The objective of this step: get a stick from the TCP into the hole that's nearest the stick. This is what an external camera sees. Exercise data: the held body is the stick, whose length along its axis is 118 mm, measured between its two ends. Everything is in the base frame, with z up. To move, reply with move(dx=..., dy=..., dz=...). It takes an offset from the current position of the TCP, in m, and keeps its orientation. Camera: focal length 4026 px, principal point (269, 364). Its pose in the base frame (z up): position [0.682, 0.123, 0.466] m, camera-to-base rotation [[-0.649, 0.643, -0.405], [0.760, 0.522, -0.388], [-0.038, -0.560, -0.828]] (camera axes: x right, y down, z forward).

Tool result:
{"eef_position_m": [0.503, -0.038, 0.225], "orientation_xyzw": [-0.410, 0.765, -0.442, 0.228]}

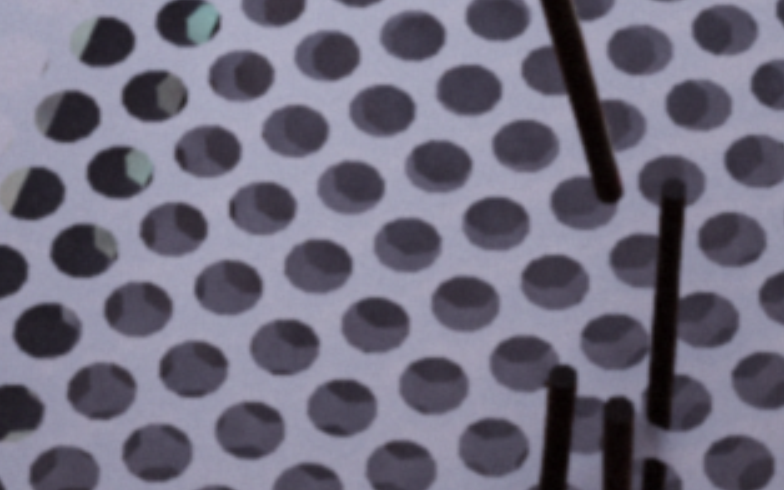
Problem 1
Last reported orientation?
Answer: [-0.410, 0.765, -0.442, 0.228]
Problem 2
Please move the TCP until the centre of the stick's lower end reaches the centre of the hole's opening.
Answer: move(dx=0.001, dy=-0.001, dz=-0.044)
